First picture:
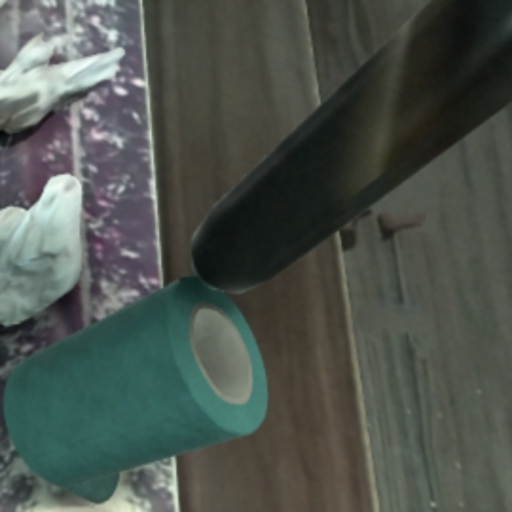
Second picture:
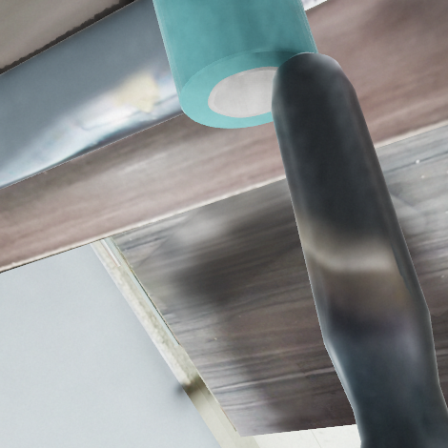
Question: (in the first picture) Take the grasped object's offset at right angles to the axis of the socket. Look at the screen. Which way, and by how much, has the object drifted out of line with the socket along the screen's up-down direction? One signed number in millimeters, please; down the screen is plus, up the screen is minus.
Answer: -17.0 mm

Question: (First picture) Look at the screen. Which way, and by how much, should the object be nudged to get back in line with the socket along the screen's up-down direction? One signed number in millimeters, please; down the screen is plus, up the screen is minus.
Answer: +17.0 mm

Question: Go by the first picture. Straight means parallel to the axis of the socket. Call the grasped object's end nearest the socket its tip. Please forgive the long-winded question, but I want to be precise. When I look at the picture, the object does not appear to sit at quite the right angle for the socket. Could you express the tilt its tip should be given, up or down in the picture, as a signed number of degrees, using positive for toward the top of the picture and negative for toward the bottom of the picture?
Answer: +10.7°

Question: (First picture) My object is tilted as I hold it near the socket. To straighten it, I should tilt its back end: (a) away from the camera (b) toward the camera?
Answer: a

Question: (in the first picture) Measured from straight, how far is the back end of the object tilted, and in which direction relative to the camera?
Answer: 11.0°, toward the camera
